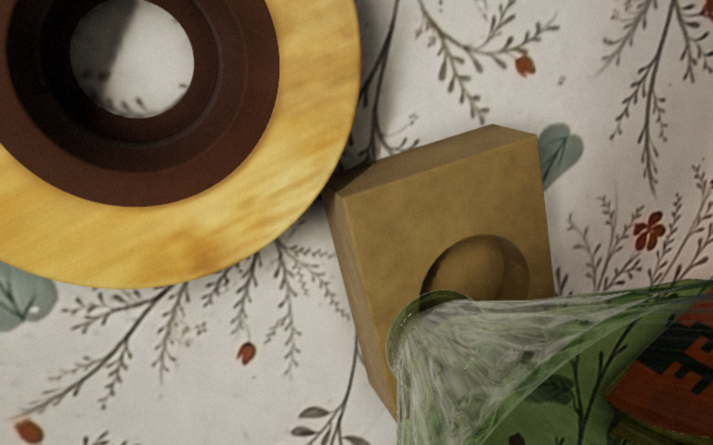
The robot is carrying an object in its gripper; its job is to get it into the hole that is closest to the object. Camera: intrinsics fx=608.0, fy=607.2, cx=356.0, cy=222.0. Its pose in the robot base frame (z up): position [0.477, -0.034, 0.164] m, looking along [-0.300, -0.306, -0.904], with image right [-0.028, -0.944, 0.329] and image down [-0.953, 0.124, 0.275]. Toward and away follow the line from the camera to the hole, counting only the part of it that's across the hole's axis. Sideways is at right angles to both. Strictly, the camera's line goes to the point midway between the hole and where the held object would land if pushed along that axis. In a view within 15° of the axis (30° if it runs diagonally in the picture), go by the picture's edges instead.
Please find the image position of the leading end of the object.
(434, 339)
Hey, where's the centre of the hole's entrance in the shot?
(476, 294)
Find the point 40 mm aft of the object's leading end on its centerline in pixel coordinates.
(516, 421)
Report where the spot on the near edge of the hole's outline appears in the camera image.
(436, 258)
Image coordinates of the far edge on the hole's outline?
(511, 326)
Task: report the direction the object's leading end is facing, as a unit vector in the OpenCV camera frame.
[-0.33, -0.27, 0.91]
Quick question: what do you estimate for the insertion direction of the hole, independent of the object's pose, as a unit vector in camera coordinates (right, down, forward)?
[-0.33, -0.27, 0.90]
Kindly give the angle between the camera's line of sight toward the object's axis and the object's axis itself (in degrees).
38°
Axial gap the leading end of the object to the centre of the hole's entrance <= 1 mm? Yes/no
no
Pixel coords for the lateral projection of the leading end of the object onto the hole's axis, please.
(485, 301)
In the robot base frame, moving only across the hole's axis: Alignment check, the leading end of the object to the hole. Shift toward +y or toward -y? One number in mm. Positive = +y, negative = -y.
-15.6
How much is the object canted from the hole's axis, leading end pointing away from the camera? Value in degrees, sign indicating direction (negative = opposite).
0
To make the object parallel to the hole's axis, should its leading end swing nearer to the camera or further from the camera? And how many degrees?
0°
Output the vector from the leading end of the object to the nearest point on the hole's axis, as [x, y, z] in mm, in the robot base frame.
[8.6, -15.6, 0.0]
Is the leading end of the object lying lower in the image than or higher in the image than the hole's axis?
lower
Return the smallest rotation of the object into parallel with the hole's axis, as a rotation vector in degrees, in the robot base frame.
[0, 0, 0]
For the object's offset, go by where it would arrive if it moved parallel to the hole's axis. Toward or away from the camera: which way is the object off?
Toward the camera
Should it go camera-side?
No.
